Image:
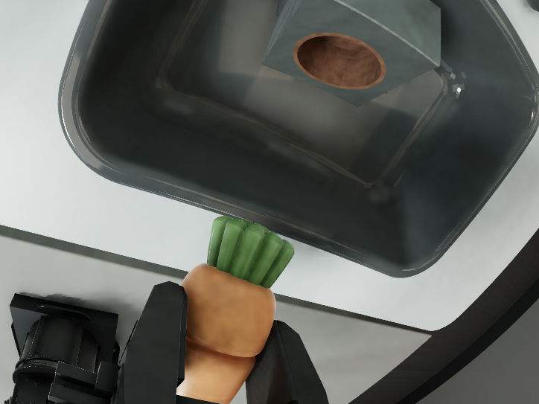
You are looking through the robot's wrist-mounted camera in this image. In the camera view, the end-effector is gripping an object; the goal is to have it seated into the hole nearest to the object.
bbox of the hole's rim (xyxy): [297, 35, 381, 86]
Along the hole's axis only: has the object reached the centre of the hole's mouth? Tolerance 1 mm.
no
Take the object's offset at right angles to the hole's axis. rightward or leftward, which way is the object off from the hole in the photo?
leftward
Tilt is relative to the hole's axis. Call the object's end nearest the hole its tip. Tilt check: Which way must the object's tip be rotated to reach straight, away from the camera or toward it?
The tip must be rotated 3° toward the camera.
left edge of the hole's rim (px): (297, 52)
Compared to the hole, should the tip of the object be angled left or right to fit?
Left.
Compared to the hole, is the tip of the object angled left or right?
Right.
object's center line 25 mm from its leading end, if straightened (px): (241, 290)
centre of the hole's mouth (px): (338, 63)
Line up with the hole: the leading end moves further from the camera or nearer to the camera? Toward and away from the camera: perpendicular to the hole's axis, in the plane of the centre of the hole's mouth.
further
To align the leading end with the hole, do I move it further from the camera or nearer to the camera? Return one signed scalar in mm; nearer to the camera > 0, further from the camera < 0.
-3
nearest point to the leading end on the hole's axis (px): (295, 234)
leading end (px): (259, 224)
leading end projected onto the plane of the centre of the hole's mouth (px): (308, 51)
